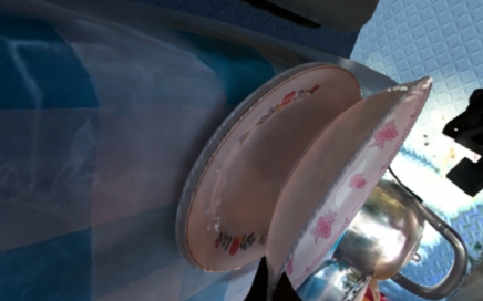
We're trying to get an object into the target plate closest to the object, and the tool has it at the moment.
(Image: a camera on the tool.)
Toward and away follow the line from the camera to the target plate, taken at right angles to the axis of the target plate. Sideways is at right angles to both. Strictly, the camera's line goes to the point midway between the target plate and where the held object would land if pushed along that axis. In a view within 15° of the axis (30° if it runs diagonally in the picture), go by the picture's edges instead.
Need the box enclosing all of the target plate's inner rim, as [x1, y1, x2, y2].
[194, 78, 355, 267]
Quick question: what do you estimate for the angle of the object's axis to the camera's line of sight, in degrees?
74 degrees
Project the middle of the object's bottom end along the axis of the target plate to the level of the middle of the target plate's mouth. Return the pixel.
(310, 160)
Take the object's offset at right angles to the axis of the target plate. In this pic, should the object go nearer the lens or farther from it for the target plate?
Nearer
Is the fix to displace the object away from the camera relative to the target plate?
No
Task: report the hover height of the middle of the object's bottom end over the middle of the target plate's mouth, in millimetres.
10.3 mm
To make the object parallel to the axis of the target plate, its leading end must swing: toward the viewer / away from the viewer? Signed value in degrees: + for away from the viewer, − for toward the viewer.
7
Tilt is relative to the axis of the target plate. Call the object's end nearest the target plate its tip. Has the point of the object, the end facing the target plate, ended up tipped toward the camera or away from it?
Toward the camera
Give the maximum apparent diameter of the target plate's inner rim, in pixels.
226 px
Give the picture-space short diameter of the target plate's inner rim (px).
105 px
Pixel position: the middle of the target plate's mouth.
(293, 179)
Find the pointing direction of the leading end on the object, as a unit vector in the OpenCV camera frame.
[-0.74, -0.51, 0.44]
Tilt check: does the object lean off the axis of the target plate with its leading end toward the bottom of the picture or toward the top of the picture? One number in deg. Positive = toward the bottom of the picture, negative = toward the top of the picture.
-1
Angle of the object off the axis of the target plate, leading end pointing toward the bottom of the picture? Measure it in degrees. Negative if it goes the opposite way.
-1
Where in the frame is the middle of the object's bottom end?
(320, 167)
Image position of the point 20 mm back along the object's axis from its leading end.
(342, 182)
